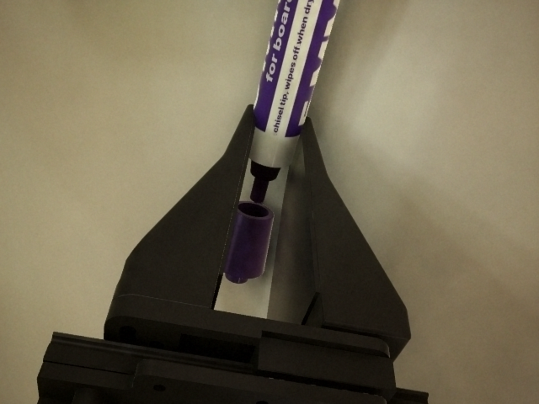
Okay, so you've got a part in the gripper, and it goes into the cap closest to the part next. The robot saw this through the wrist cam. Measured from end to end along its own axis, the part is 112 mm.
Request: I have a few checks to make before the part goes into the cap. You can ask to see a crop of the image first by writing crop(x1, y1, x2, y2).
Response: crop(180, 130, 300, 250)
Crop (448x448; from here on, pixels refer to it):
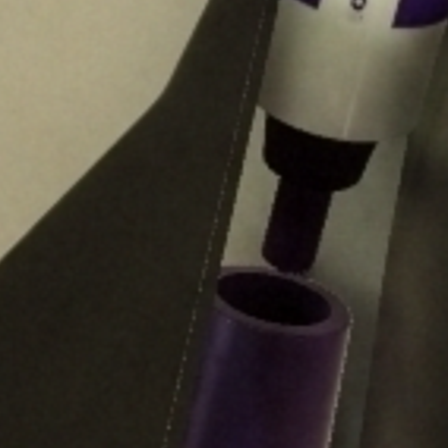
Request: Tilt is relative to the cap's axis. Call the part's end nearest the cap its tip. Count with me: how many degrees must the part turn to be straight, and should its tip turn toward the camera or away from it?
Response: 10 degrees, toward the camera.
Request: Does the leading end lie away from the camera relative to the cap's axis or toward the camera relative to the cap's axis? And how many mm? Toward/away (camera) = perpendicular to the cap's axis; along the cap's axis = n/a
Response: Toward, 3 mm
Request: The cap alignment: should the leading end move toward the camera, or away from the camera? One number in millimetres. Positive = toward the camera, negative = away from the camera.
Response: -3
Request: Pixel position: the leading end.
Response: x=283, y=274
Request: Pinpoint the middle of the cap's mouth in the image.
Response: x=273, y=298
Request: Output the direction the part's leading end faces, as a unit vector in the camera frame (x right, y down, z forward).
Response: [-0.23, 0.82, 0.52]
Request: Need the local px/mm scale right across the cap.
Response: 10.6
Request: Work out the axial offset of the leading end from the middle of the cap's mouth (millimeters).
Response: 4 mm
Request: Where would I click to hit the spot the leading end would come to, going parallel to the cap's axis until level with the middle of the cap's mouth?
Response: x=273, y=312
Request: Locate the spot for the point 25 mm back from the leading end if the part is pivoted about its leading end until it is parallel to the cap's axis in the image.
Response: x=347, y=19
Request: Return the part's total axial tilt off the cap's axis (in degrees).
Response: 10 deg
